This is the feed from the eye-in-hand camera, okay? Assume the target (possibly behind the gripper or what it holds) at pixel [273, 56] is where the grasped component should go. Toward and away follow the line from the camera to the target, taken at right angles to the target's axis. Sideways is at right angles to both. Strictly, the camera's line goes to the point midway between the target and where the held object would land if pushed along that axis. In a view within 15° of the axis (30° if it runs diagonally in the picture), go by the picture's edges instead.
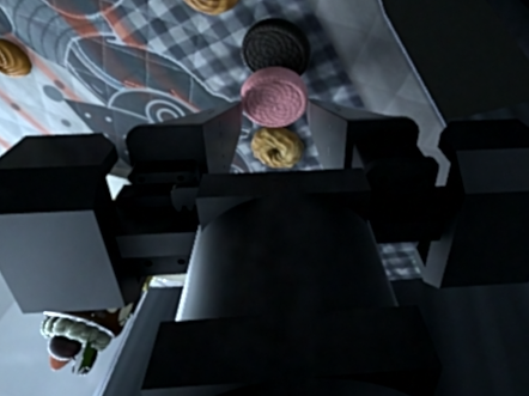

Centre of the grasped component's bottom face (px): x=274, y=93
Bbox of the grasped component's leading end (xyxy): [241, 66, 306, 117]
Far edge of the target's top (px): x=264, y=82
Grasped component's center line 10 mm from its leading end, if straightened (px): x=270, y=103
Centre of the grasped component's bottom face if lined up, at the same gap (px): x=270, y=63
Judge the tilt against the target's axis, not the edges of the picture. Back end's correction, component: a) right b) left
b
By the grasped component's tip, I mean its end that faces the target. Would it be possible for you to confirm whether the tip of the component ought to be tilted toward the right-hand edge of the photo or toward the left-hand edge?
It ought to be tilted toward the right-hand edge.
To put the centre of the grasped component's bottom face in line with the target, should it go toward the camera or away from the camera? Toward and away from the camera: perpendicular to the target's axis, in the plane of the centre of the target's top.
Toward
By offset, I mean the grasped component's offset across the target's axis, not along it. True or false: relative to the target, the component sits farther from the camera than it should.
True
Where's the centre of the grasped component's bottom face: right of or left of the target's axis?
Right
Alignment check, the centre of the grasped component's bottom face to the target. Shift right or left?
Left
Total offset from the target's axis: 20.9 mm
